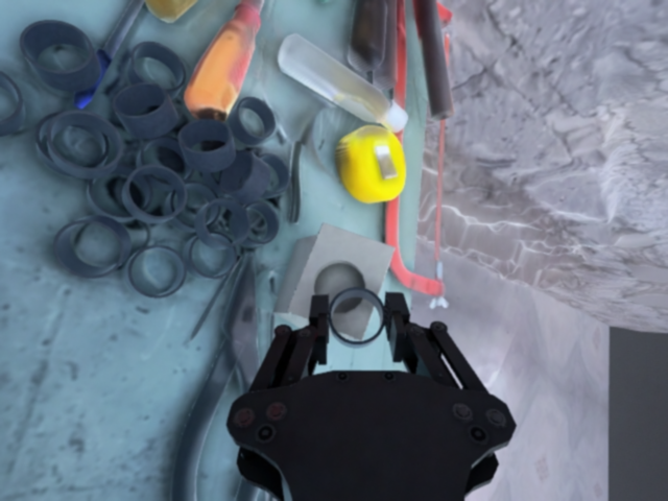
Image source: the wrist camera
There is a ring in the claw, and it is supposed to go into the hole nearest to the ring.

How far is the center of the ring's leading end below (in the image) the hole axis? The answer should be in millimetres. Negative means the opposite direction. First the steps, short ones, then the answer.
Leading end at (355, 320), hole at (338, 286)
Gap along the axis ≈ 12.1 mm
Pushed straight in, it lands at (356, 321)
Its miss has a component of 35.0 px toward the bottom of the picture
Scale that way ≈ 1.71 px/mm
Offset = 35.0 / 1.71 = 20.5 mm
So: 20.5

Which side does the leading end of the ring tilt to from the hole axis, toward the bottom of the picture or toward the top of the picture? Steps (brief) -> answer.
Leading end at (355, 320)
10 mm back along its center line: (356, 316)
If it were straight, that would be at (355, 319)
The difference has a component of 3.2 px toward the top of the picture
At about 1.96 px/mm, that's 3.2 / 1.96 = 1.6 mm
Its rear end leans asin(1.6 / 10) = 9° that way, so its leading end points toward the bottom of the picture
So: down
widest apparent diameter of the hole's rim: 54 px
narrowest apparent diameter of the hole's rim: 53 px
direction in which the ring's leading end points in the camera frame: [0.02, 0.39, 0.92]
